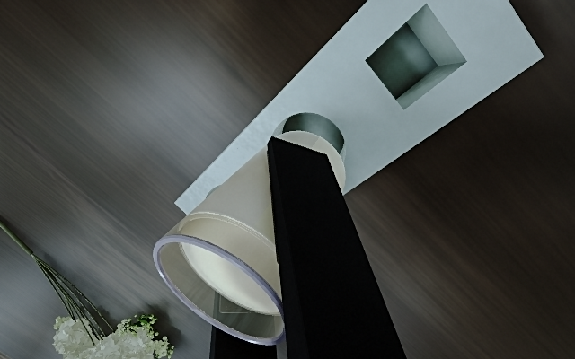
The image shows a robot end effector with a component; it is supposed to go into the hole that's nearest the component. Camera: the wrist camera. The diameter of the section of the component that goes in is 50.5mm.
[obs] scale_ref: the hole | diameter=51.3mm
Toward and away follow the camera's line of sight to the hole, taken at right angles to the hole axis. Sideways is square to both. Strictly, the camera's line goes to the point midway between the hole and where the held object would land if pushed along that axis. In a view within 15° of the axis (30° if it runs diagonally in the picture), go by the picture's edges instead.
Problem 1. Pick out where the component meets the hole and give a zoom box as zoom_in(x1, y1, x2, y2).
zoom_in(170, 49, 480, 359)
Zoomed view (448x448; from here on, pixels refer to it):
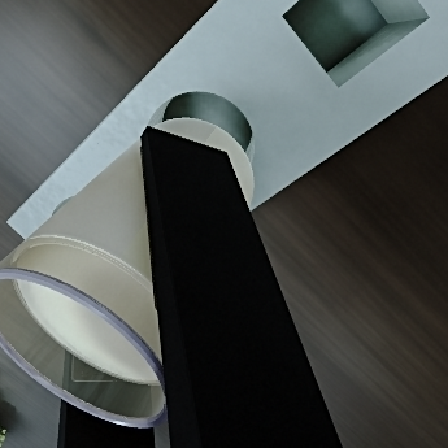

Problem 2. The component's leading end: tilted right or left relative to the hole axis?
Right

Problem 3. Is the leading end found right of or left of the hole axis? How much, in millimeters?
Right, 2.8 mm

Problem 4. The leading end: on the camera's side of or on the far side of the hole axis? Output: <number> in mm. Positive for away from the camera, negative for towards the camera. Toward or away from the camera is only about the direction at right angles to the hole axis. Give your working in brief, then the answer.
Leading end at (193, 174), hole at (197, 148)
Gap along the axis ≈ 22.4 mm
Pushed straight in, it lands at (199, 157)
Its miss has a component of 7.6 px away from the camera
Scale that way ≈ 2.06 px/mm
Offset = 7.6 / 2.06 = 3.7 mm
=> 3.7

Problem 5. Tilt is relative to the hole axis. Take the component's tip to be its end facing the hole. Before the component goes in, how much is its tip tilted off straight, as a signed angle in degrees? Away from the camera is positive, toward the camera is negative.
-14°

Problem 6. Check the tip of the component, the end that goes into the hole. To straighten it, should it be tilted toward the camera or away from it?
Away from it
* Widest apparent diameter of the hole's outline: 111 px
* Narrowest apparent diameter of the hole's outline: 107 px
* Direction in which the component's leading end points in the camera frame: [0.39, -0.52, 0.76]
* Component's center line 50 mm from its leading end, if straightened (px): (168, 236)
